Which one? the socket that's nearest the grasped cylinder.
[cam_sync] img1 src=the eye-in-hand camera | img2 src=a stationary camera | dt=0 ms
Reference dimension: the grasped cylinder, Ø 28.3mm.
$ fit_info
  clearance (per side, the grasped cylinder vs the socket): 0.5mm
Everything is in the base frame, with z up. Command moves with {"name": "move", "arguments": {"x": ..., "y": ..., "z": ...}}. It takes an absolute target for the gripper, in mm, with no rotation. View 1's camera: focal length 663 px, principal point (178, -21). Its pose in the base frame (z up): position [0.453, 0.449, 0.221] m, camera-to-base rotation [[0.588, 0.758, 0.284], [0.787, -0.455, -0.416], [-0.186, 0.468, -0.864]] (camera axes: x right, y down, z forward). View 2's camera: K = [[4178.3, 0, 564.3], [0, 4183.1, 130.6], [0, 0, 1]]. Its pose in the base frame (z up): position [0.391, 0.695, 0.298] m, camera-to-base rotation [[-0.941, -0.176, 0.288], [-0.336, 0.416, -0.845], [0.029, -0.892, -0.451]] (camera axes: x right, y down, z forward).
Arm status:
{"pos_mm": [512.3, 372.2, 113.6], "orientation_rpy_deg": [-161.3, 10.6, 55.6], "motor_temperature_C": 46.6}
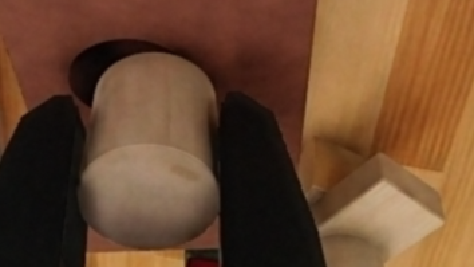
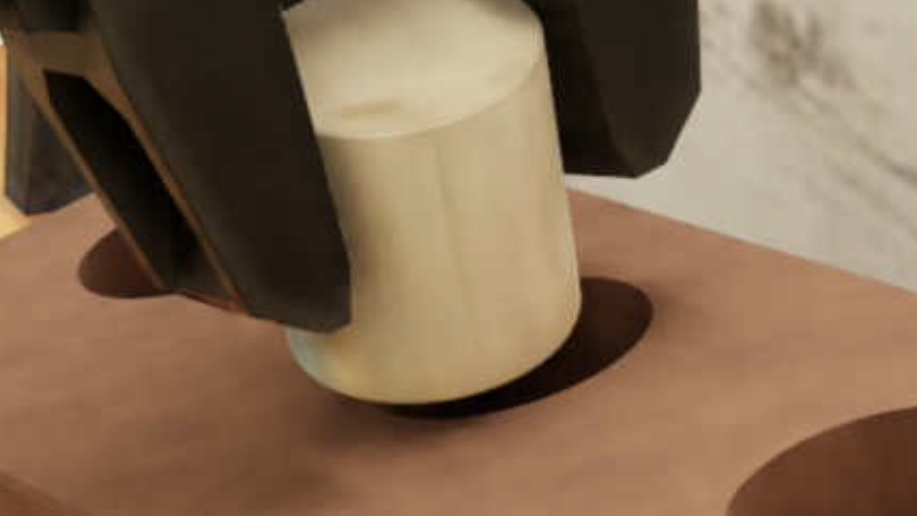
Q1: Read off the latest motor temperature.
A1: 46.6 C
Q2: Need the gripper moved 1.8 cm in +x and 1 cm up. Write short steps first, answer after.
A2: Now at [512.3, 372.2, 113.6]
Move by [18.0, 0.0, 10.0]
x: 512.3 + 18.0 = 530.3
y: 372.2 + 0.0 = 372.2
z: 113.6 + 10.0 = 123.6
So: {"name": "move", "arguments": {"x": 530.3, "y": 372.2, "z": 123.6}}
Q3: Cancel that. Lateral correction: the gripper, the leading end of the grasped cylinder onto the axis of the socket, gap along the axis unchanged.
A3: {"name": "move", "arguments": {"x": 508.4, "y": 367.4, "z": 114.9}}
